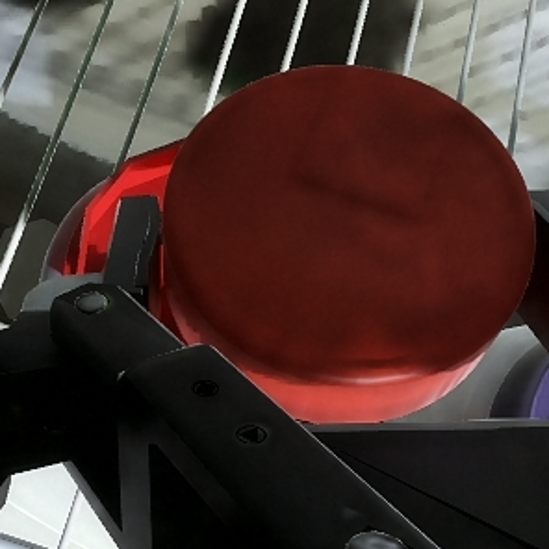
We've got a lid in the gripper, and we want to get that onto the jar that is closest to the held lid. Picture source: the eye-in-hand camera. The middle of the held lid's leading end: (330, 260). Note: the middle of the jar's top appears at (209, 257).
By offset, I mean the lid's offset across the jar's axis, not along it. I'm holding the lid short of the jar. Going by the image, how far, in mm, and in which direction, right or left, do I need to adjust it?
17.9 mm, left

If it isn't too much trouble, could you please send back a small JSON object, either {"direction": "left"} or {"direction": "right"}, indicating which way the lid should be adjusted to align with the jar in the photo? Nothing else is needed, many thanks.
{"direction": "left"}

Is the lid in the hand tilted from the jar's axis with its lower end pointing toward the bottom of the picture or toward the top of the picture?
Down

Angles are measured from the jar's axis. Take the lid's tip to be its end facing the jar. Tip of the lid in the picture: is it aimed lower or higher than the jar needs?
lower
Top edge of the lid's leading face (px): (318, 122)
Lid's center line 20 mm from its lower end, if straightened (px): (370, 231)

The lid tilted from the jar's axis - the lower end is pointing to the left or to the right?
Right

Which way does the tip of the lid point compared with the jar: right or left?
Right

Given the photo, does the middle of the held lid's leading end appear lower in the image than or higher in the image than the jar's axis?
Lower
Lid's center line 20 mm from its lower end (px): (344, 210)
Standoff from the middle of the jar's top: 27.0 mm
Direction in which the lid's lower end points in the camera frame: [0.03, 0.52, 0.85]
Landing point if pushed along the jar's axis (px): (289, 291)
